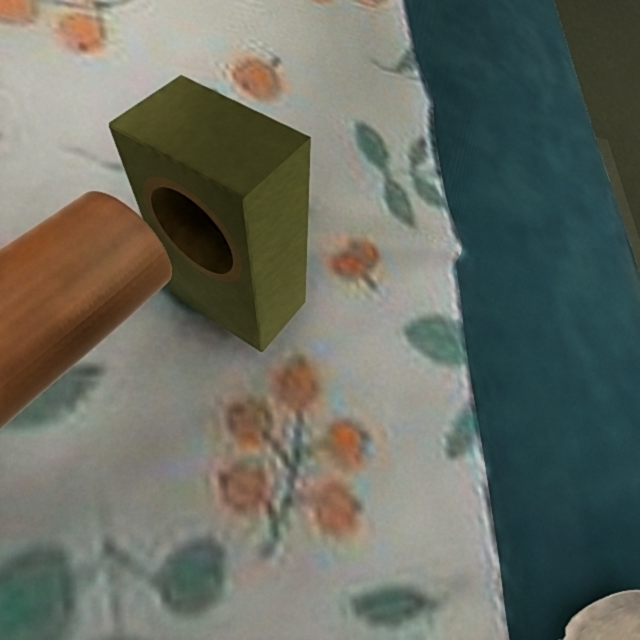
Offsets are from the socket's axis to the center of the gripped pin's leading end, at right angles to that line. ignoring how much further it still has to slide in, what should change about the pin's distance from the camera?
make it farther
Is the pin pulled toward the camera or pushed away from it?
pulled
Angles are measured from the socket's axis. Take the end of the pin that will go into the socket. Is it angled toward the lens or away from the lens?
Away from the lens
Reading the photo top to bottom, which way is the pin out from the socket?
Toward the top
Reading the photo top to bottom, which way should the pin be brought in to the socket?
Toward the bottom
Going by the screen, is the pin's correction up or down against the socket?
The correction is down on the screen.
